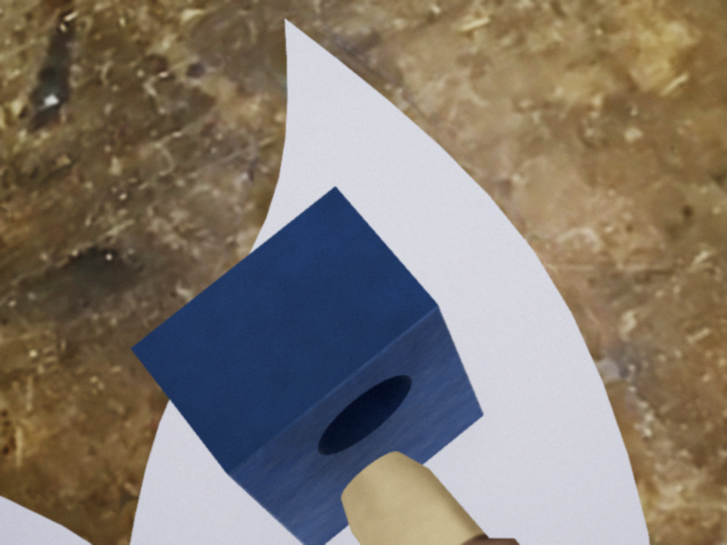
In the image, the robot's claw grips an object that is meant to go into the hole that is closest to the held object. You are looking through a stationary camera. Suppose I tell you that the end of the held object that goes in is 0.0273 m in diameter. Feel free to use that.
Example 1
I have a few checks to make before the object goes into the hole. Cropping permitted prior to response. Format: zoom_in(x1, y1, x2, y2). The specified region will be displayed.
zoom_in(200, 285, 460, 545)
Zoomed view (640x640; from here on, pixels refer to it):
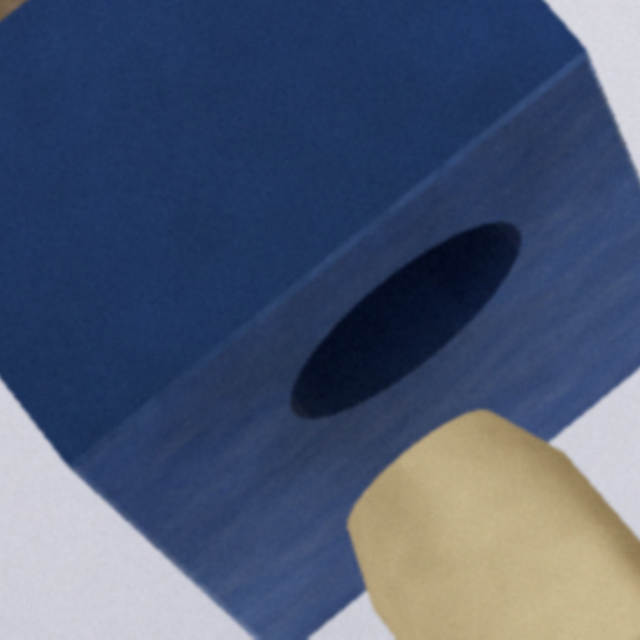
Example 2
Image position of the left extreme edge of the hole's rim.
[293, 413]
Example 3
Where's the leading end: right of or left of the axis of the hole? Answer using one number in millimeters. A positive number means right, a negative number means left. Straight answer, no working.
-8
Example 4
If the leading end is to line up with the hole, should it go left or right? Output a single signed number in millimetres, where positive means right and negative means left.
+8
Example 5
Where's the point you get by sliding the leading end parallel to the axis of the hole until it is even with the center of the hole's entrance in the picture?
[350, 383]
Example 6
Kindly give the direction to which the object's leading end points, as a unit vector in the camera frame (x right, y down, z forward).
[-0.61, -0.71, 0.35]
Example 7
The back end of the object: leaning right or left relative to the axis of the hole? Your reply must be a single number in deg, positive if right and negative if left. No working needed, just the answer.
0
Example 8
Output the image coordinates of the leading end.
[414, 463]
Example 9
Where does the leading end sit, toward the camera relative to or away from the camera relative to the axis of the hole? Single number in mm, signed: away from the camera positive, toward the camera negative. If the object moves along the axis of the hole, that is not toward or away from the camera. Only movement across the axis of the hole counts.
+4
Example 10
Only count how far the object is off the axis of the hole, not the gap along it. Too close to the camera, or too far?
Too far.
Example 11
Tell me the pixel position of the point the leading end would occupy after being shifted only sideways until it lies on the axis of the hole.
[472, 401]
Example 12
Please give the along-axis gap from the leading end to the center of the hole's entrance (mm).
10 mm
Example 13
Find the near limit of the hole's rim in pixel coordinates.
[378, 284]
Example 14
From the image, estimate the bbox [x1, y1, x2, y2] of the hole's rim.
[290, 221, 521, 419]
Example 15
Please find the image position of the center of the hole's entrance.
[406, 321]
